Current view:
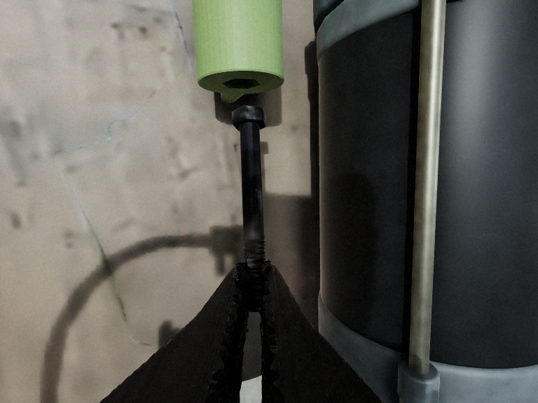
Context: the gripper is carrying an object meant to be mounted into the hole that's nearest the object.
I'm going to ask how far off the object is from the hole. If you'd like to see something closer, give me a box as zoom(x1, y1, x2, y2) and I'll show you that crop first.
zoom(140, 20, 330, 210)
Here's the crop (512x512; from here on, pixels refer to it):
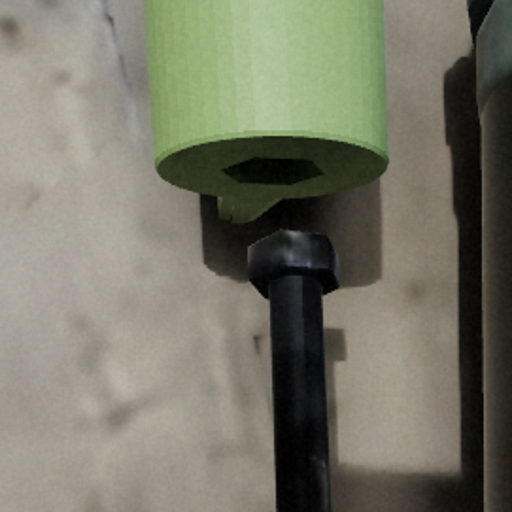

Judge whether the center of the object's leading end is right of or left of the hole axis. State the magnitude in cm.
right, 0.23 cm

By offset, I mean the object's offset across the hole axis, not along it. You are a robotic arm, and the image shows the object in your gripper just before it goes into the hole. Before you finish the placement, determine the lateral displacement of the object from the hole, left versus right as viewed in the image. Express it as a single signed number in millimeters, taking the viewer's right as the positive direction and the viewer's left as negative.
+2.3 mm

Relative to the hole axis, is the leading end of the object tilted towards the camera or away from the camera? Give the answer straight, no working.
away

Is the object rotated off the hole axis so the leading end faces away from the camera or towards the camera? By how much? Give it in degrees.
away, 16°

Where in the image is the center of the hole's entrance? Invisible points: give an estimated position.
(273, 172)

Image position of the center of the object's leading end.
(293, 249)

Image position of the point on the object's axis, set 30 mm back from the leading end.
(301, 458)

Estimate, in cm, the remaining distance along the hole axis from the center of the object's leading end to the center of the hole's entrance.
1.05 cm

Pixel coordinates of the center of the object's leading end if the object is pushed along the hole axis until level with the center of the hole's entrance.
(290, 171)

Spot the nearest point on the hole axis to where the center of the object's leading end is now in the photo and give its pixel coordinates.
(277, 249)

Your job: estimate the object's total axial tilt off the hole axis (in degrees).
16°
